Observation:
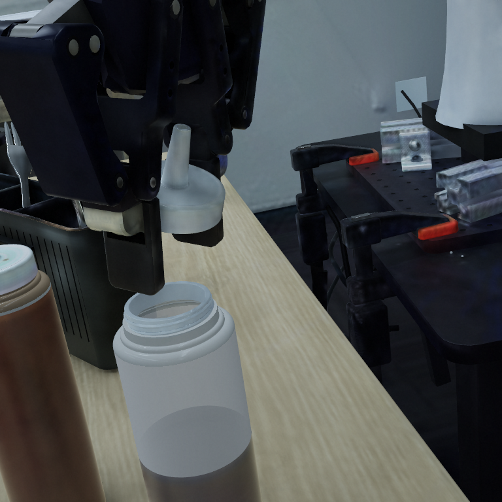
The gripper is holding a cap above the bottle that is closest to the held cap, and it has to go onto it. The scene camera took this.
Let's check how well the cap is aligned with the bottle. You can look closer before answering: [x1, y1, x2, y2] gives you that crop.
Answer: [30, 80, 320, 370]
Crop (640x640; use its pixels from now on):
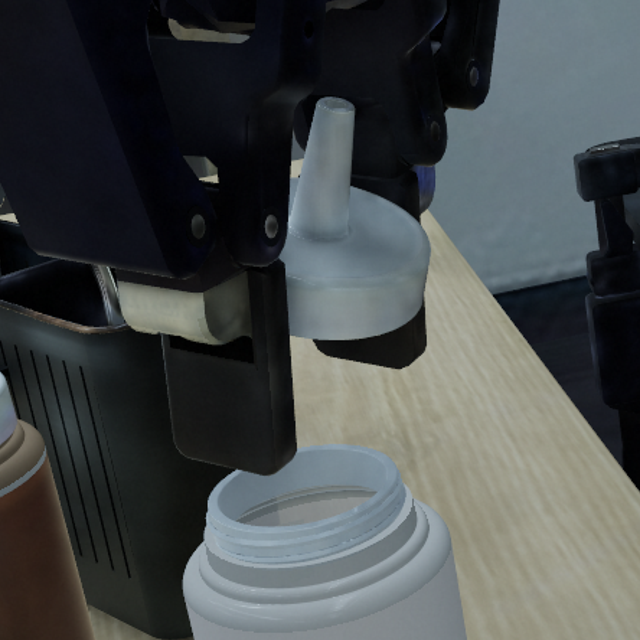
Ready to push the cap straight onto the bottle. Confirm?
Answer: Not yet. Swing the cap's top 16 degrees to the left and 12 degrees away from the viewer, pivoting on its leading end. Shift the cap 8.0 mm to the left and 10.3 mm toward the viewer. Then push it straight on.
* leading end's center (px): [310, 281]
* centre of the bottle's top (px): [302, 485]
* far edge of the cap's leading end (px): [305, 228]
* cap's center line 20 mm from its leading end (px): [325, 178]
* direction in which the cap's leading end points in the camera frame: [-0.19, 0.84, 0.51]
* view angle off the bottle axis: 65 degrees
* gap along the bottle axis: 33.5 mm
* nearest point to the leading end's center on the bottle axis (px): [267, 308]
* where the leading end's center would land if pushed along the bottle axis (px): [342, 453]
